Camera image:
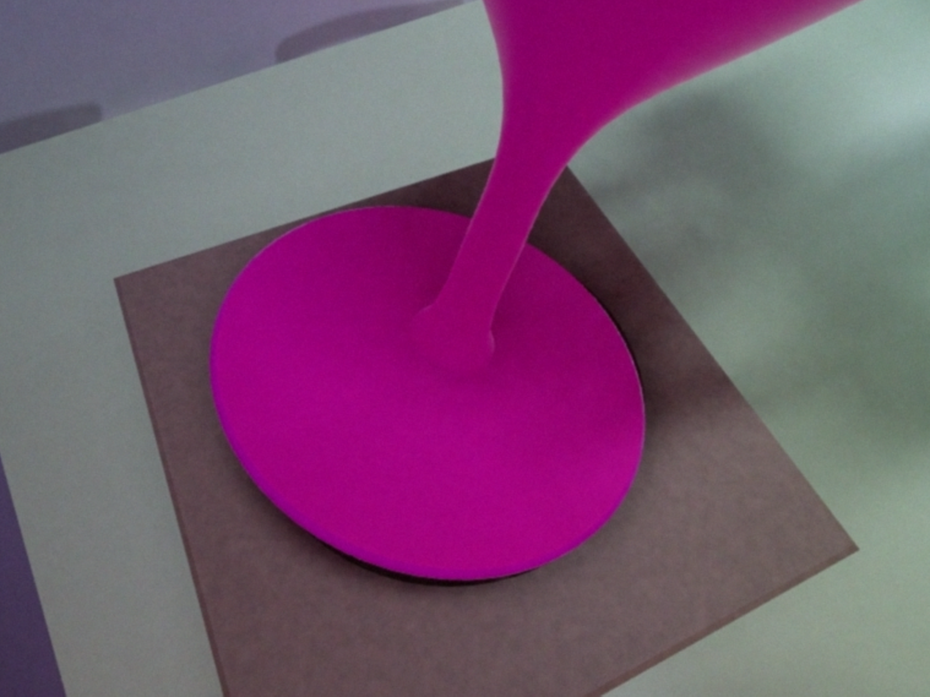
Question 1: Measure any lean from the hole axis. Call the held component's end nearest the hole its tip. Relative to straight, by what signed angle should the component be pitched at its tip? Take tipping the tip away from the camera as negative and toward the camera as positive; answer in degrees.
-7°

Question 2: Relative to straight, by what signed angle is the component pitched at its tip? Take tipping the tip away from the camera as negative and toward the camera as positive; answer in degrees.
+7°

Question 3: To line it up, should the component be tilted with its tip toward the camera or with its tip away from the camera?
Tilt it 7° with its tip away from the camera.

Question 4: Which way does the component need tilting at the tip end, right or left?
Right

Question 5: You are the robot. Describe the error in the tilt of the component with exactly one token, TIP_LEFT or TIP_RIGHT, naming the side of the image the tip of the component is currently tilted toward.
TIP_LEFT

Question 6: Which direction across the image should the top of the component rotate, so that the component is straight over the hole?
Left

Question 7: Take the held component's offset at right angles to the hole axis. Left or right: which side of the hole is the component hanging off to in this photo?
left

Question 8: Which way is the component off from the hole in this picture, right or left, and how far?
Left, 1.8 mm

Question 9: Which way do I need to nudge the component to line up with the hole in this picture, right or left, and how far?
Right, 1.8 mm

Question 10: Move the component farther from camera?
Yes
